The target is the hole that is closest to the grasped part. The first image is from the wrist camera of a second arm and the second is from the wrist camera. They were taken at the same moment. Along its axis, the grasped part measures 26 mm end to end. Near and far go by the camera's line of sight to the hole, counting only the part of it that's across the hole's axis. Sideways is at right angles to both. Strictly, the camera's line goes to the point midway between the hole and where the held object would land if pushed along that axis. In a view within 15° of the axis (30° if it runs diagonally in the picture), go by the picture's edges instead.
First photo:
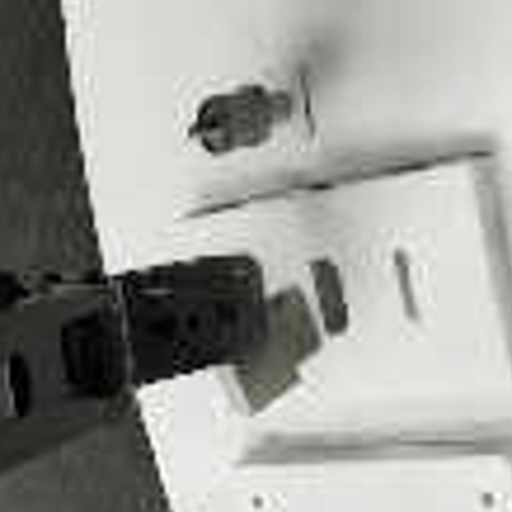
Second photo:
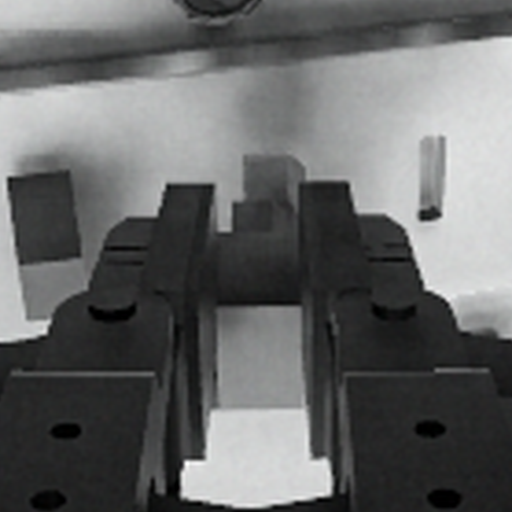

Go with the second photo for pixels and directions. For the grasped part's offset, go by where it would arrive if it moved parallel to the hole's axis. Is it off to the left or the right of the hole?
left
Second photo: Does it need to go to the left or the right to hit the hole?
right
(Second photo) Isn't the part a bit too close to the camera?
No
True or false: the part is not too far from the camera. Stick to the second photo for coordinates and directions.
False
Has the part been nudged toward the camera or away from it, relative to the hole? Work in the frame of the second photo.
Away from it
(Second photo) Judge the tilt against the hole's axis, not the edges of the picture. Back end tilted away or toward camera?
away
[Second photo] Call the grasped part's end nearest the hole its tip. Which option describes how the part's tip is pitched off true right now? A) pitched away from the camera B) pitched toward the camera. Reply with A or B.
B
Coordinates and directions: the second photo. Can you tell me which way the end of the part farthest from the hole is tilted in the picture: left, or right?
Left
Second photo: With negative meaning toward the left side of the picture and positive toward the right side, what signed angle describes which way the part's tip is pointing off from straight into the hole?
+16.4°
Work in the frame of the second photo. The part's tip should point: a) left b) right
a
